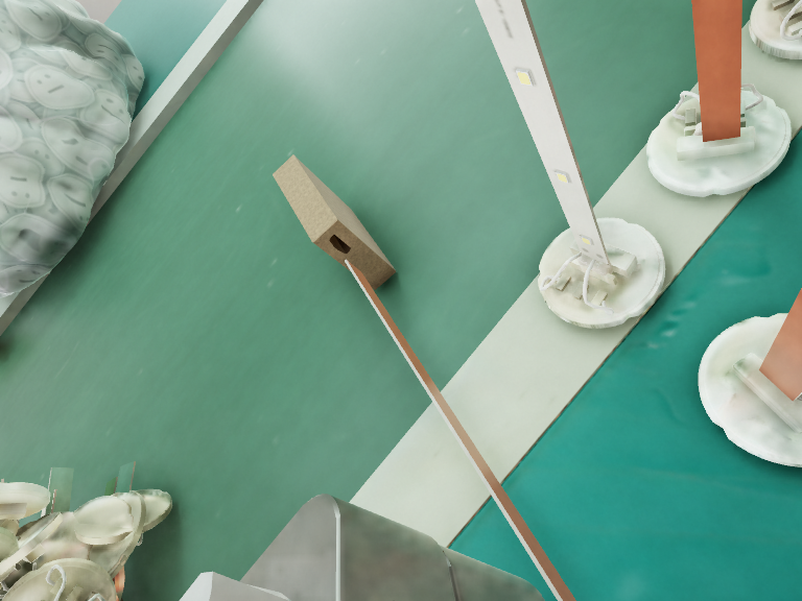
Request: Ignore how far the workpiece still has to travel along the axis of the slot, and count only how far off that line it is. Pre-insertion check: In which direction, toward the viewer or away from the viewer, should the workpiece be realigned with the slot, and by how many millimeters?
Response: Away from the viewer, 3.1 mm
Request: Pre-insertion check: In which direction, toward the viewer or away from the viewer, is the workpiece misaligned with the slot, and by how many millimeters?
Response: Toward the viewer, 3.1 mm
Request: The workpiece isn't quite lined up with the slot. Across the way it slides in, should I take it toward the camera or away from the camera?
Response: away
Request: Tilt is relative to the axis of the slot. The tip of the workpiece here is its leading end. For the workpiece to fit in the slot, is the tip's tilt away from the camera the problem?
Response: Yes
